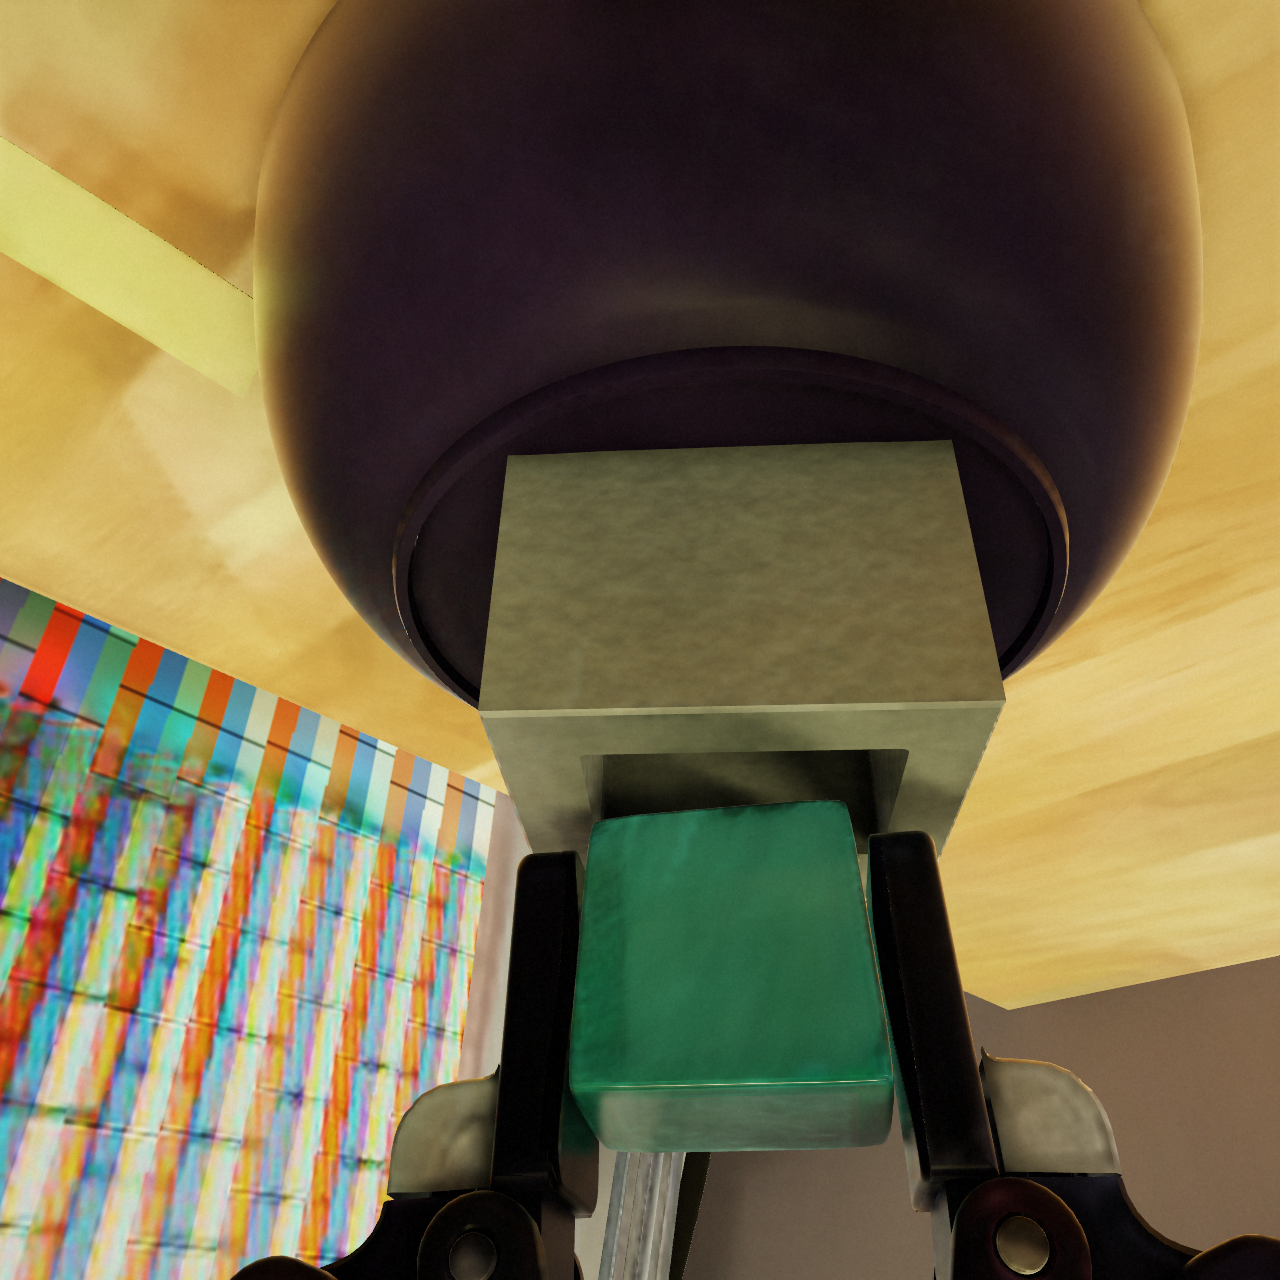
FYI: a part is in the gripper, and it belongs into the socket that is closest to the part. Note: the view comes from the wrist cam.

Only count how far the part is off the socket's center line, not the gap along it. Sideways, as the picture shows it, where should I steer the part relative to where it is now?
Further right
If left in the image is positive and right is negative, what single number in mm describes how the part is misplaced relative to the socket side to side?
+2.0 mm
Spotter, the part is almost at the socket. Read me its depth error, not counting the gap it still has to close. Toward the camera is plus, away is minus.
-5.0 mm
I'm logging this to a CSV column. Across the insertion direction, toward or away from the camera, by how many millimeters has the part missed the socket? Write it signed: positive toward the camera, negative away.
-5.0
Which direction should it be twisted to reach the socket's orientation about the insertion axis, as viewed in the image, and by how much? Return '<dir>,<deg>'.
clockwise,5.5
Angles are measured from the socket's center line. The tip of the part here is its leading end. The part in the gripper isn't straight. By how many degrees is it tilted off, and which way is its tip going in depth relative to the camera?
6.5°, tip away from the camera
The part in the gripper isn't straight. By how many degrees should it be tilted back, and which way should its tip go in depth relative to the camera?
6.5°, tip toward the camera
